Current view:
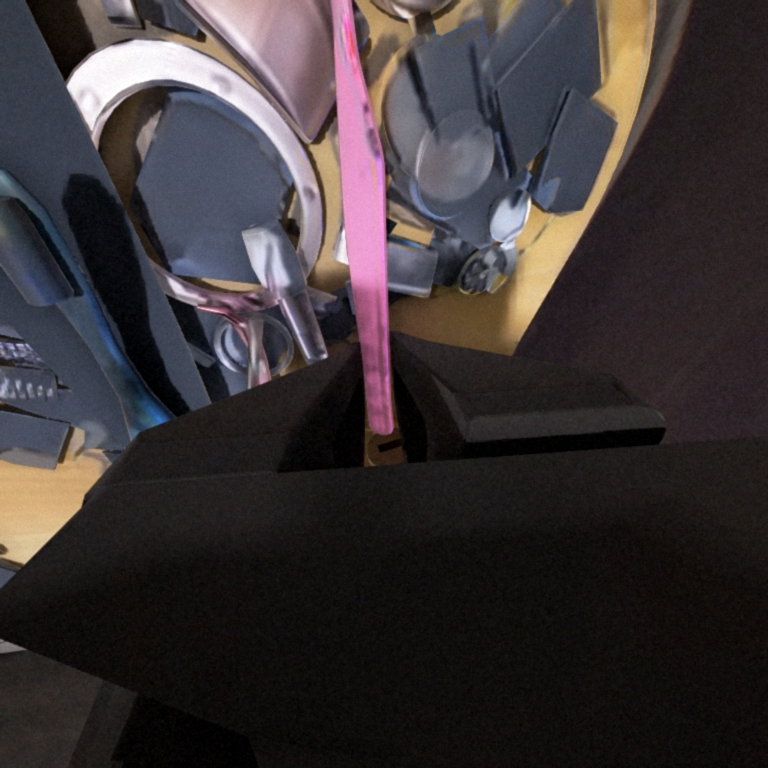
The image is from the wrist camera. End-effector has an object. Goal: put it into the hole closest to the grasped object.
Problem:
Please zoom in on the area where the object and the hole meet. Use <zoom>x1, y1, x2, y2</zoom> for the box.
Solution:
<zoom>310, 350, 430, 470</zoom>
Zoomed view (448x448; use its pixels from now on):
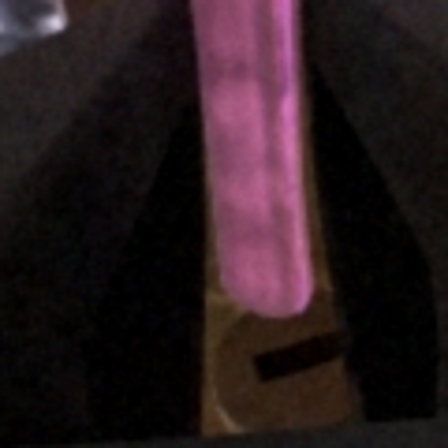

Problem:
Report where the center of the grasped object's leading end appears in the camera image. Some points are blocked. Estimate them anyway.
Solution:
[265, 309]

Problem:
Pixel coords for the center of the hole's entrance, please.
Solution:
[298, 357]

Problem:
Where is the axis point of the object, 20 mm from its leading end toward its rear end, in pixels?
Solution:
[256, 188]

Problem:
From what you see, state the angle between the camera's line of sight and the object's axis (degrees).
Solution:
41

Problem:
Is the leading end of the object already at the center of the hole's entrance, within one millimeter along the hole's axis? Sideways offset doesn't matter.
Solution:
no

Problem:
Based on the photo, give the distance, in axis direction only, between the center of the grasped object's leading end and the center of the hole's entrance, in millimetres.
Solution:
9.8

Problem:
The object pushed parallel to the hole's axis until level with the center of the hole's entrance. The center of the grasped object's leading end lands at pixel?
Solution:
[284, 360]

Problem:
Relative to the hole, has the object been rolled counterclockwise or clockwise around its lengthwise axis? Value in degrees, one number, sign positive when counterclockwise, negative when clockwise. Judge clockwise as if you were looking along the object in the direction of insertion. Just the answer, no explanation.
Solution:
-34

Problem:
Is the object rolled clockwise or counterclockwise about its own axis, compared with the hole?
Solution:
clockwise

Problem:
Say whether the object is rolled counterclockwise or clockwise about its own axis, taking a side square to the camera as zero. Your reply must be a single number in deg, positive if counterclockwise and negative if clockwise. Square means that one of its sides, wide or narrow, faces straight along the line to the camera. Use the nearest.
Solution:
-26

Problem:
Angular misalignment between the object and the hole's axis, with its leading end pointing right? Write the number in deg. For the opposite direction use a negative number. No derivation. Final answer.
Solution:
-11

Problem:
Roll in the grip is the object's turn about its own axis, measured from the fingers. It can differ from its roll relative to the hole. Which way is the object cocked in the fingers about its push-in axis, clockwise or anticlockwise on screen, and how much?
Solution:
clockwise, 25°

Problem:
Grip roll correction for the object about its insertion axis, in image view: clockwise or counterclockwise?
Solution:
counterclockwise

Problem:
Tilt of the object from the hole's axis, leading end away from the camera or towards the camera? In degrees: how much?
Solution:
4 deg away
